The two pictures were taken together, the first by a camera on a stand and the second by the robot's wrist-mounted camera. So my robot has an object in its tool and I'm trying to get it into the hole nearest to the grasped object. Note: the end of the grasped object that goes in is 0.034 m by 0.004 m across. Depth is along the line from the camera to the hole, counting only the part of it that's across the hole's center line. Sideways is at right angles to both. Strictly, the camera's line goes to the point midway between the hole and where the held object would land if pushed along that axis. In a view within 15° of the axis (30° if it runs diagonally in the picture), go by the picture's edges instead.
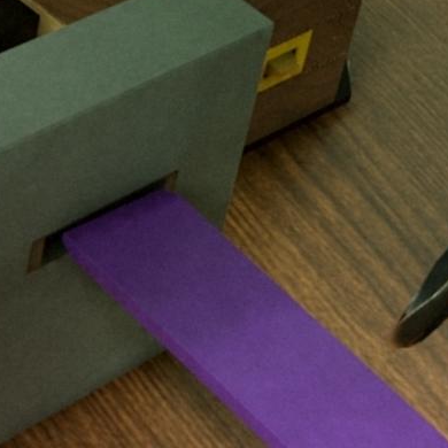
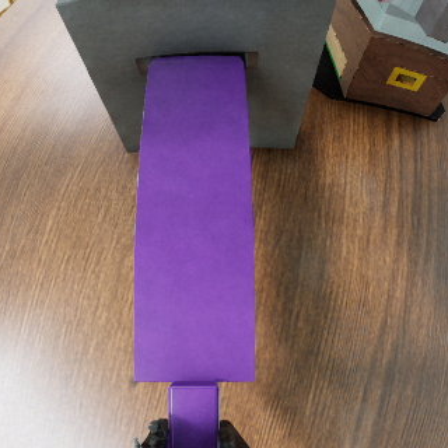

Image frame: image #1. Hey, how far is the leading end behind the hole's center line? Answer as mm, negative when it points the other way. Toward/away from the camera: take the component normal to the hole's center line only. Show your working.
Image #1: leading end at (112, 212), hole at (104, 220)
Image #2: leading end at (196, 57), hole at (196, 61)
Let g be the gap along the axis, d the offset away from image #1's camera, and s the offset downward in image #1
s ≈ -2.6 mm
In image #1 it looks 0.2 mm out along the axis: 0.88 g + 0.48 d = 0.2
In image #2 it looks -0.2 mm across the axis (right is positive): 0.75 d - 0.66 s = -0.2
Solving: g = 1.6 mm, d = -2.6 mm
So: -2.6
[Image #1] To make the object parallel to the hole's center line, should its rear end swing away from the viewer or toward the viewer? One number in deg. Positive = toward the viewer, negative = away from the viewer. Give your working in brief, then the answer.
Leading end at (112, 212)
50 mm back along its center line: (264, 354)
If it were straight, that would be at (269, 340)
The difference has a component of 5.8 px away from the viewer
At about 1.86 px/mm, that's 5.8 / 1.86 = 3.1 mm
Its rear end leans asin(3.1 / 50) = 4° that way, so its leading end points toward the viewer
So: 4
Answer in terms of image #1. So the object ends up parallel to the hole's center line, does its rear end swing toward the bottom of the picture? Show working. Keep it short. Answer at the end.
Leading end at (112, 212)
50 mm back along its center line: (264, 354)
If it were straight, that would be at (269, 340)
The difference has a component of 13.9 px toward the bottom of the picture
At about 4.62 px/mm, that's 13.9 / 4.62 = 3.0 mm
Its rear end leans asin(3.0 / 50) = 3° that way, so its leading end points toward the top of the picture
So: no
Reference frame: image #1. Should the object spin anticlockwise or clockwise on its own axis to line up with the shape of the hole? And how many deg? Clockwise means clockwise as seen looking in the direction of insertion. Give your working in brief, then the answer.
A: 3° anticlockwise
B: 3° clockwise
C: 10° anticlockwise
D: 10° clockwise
Across its leading end, its midline runs from (60, 236) to (162, 189)
Matched to the hole, that would run from (59, 238) to (163, 187)
So it's rolled about 3° clockwise
So: A
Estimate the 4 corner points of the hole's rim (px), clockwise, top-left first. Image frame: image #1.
(44, 238), (166, 177), (160, 204), (39, 265)
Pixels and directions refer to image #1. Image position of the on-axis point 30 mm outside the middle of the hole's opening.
(196, 295)
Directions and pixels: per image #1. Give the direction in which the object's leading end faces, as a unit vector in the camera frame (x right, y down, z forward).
[-0.69, -0.60, 0.40]
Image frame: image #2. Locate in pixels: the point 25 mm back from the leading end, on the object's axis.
(195, 103)
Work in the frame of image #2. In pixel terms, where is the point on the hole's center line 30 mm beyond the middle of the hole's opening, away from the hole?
(195, 113)
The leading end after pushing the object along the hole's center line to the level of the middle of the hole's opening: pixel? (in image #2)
(196, 54)
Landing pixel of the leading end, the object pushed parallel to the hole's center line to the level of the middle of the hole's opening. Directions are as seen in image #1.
(107, 208)
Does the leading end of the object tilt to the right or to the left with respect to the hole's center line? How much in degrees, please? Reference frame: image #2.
0°
